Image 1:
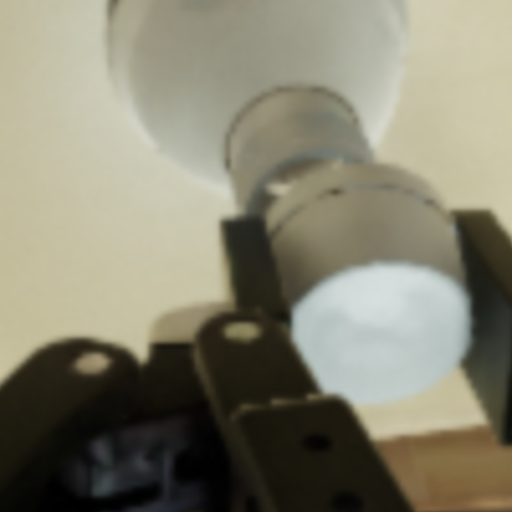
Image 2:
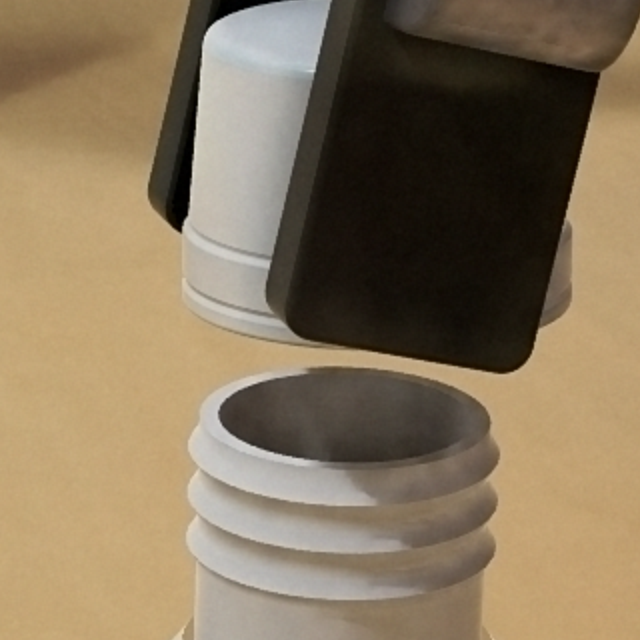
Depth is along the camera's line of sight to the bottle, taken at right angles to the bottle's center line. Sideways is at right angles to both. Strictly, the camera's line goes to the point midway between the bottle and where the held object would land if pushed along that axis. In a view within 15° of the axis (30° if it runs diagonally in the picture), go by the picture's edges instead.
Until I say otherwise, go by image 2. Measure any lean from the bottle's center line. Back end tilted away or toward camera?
away

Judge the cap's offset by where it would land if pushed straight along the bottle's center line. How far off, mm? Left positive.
-2.4 mm

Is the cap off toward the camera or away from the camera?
toward the camera
